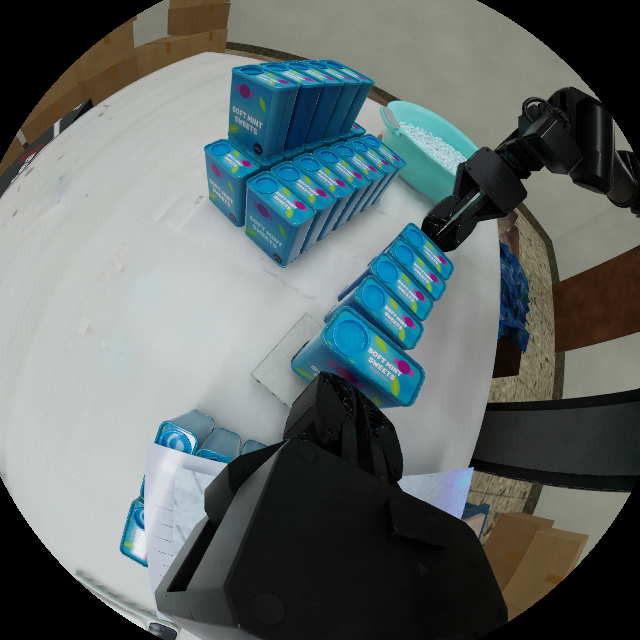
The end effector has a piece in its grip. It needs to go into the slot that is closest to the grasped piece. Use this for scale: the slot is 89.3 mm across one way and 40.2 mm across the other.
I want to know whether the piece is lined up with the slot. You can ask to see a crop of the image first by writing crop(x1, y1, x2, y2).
crop(230, 300, 400, 470)
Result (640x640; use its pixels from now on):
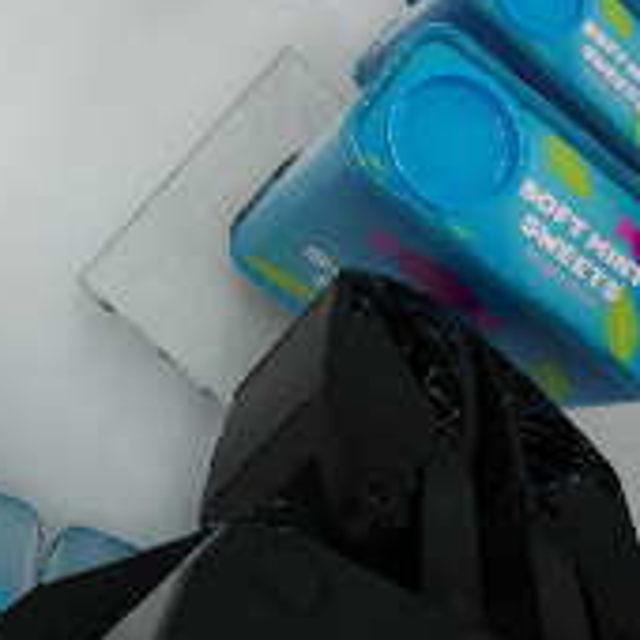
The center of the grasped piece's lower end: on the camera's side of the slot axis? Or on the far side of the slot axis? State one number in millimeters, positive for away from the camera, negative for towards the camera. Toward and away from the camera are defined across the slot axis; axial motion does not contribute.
-3.9
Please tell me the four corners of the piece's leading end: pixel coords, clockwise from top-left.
[291, 157], [518, 335], [457, 435], [216, 253]
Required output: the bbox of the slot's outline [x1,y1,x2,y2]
[214, 137, 523, 435]
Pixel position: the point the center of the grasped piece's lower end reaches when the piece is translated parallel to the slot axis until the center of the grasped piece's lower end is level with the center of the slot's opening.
[364, 298]
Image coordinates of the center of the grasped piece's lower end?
[374, 298]
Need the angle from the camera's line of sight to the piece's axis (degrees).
22°
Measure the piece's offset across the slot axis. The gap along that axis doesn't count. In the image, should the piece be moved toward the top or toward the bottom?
Top
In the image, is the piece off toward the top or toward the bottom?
Bottom
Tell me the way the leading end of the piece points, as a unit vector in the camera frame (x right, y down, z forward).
[-0.31, 0.37, 0.88]
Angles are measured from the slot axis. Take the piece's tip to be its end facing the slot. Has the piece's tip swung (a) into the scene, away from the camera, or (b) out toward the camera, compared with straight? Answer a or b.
b
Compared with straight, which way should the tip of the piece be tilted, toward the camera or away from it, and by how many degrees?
Away from the camera, 2°
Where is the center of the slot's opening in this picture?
[376, 289]
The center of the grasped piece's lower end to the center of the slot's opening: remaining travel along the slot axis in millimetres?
Hard to tell from this far: probably 0 to 26 mm. A closer look would help.
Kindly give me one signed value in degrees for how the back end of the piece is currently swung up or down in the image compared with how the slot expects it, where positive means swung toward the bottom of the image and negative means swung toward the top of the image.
-7°
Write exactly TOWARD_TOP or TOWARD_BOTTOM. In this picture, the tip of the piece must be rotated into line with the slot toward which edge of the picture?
TOWARD_TOP
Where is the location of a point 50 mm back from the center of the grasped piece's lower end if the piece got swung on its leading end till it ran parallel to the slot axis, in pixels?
[445, 293]
